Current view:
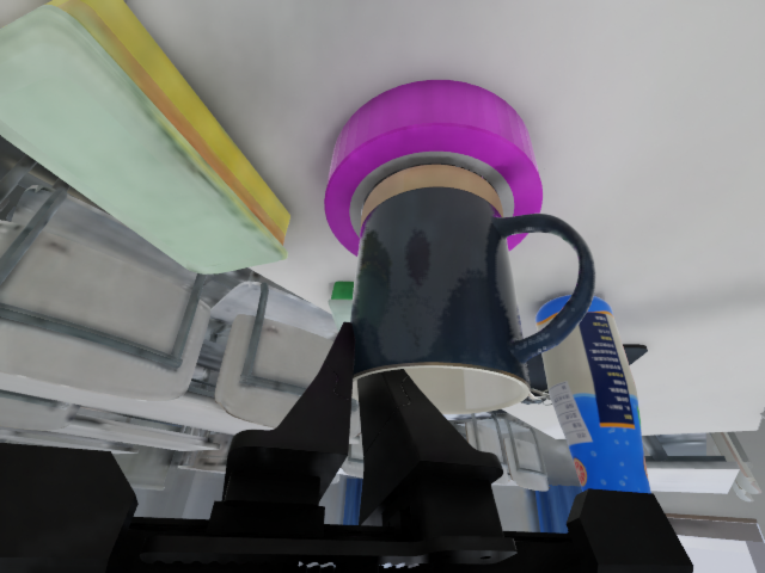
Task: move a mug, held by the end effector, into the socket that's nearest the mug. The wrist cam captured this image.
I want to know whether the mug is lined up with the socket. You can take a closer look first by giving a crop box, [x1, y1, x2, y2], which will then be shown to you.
[230, 20, 630, 420]
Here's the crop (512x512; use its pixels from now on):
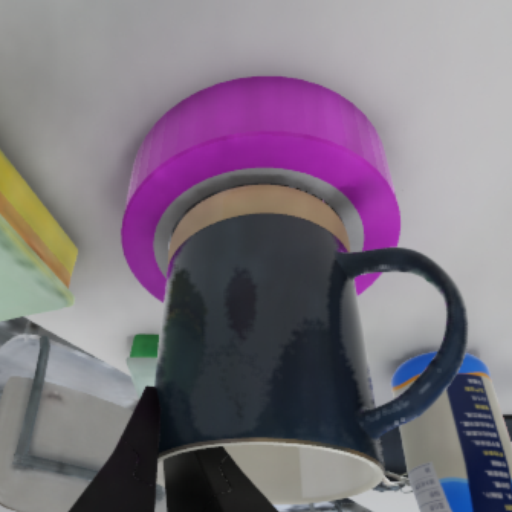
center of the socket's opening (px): (255, 254)
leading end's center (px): (256, 248)
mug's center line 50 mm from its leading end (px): (258, 344)
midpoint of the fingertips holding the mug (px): (163, 395)
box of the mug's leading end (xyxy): [174, 182, 342, 298]
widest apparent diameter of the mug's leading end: 169 px
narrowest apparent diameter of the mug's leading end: 115 px
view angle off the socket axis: 47.6 deg
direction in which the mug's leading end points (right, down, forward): [0.05, -0.86, 0.51]
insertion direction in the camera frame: [0.06, -0.85, 0.53]
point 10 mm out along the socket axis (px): (256, 270)
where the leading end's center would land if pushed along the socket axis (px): (256, 240)
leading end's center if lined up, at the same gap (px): (256, 262)
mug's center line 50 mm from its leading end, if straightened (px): (258, 343)
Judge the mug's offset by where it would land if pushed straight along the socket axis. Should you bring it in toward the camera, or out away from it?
Out away from it
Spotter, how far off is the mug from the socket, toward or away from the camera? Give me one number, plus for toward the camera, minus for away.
+9 mm
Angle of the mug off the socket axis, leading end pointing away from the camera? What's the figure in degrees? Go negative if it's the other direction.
-0.8
